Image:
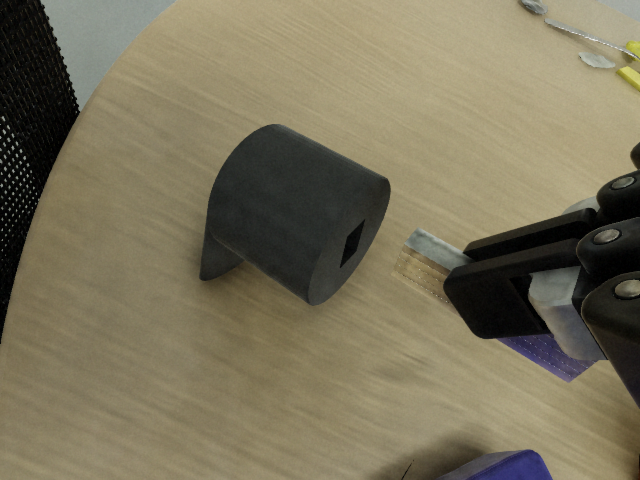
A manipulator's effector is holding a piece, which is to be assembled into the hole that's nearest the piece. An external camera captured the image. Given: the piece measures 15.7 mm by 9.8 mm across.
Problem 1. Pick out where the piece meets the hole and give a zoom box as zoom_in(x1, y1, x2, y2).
zoom_in(310, 140, 460, 290)
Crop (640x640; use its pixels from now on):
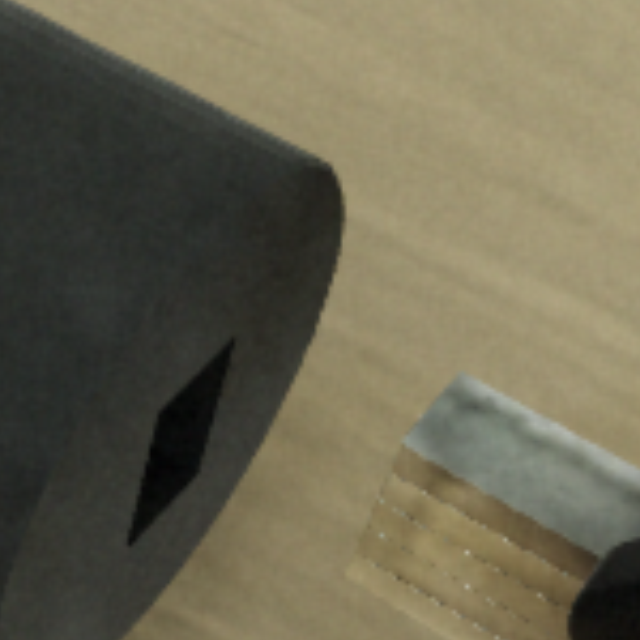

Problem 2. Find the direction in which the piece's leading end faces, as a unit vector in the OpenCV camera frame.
[-0.80, -0.49, 0.34]

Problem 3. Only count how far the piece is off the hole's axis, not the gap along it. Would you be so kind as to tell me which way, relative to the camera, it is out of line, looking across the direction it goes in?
Toward the camera

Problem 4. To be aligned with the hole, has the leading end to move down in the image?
yes

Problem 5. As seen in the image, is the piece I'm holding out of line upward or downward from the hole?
upward

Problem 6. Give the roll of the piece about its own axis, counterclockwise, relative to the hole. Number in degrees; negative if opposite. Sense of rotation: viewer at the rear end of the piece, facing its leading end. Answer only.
-1

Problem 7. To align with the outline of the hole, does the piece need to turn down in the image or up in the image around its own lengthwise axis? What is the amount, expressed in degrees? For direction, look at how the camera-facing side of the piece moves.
down, 1 degree

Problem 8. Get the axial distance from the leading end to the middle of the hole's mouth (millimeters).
17.5 mm

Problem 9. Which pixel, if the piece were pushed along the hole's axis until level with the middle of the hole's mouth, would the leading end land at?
(208, 364)

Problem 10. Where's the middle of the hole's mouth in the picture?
(179, 445)

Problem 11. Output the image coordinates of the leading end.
(398, 473)

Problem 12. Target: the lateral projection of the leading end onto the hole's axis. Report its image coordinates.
(361, 554)

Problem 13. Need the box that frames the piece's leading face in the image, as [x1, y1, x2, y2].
[342, 368, 456, 575]

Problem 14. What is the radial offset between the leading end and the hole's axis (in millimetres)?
8.5 mm
